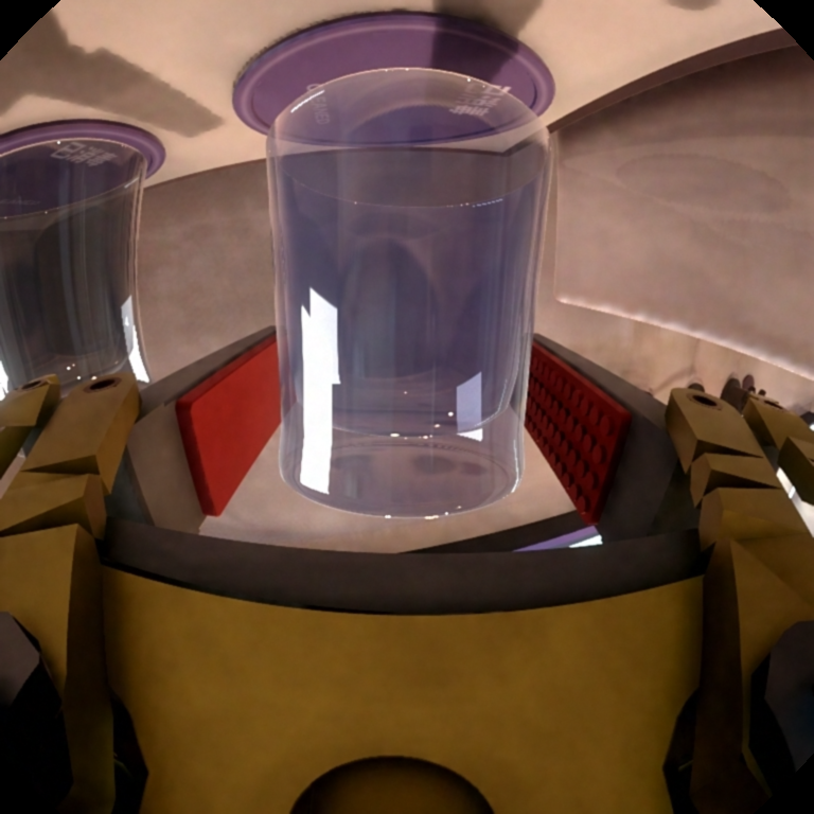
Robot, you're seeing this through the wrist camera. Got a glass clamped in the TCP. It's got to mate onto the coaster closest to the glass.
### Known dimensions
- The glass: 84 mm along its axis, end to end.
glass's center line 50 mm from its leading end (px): [403, 338]
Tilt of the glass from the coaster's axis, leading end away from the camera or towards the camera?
away
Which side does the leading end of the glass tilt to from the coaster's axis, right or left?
right
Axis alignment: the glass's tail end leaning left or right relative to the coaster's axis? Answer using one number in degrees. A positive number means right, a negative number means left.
-3.8
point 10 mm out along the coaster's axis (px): [395, 132]
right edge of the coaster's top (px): [546, 110]
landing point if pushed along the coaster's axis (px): [407, 96]
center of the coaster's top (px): [394, 102]
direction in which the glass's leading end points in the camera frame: [0.03, -0.99, -0.15]
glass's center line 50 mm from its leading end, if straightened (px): [416, 334]
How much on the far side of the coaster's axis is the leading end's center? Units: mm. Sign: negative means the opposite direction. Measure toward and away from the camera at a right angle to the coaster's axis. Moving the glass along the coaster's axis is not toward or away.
-4.0
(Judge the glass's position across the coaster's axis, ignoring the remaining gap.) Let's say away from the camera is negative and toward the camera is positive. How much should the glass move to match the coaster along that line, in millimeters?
-4.0 mm
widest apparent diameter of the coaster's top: 319 px
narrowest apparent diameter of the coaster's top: 130 px
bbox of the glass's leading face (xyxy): [266, 65, 552, 207]
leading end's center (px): [409, 158]
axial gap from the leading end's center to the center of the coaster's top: 19.5 mm
